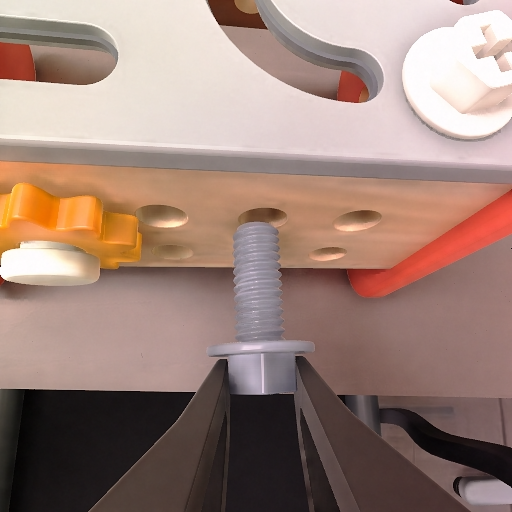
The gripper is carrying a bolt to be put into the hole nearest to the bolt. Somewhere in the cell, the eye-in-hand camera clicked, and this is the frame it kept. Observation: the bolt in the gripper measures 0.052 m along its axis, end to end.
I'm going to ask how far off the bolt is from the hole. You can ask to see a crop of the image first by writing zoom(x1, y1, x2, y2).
zoom(120, 170, 370, 420)
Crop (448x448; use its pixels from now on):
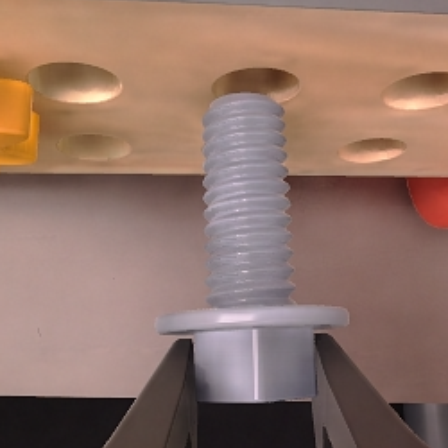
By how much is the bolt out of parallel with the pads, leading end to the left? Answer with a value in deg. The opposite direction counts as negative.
0.1
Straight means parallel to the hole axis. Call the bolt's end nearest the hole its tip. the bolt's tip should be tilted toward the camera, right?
no
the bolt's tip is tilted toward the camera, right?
yes
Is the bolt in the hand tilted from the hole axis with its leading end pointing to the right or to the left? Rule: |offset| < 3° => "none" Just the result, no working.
none
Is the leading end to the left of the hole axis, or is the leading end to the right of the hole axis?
left
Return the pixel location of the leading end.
(245, 105)
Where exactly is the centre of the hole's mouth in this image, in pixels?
(256, 88)
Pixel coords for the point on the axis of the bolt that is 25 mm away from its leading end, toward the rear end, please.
(250, 234)
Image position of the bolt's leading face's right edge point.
(283, 103)
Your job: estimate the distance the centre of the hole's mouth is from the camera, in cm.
12.2 cm
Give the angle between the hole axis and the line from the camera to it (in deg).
63.5°
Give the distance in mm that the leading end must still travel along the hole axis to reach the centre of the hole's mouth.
4.8 mm
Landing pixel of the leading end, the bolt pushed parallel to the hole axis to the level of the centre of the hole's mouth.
(244, 83)
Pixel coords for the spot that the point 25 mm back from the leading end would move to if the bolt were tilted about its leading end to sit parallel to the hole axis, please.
(249, 233)
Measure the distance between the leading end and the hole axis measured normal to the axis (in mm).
3.2 mm
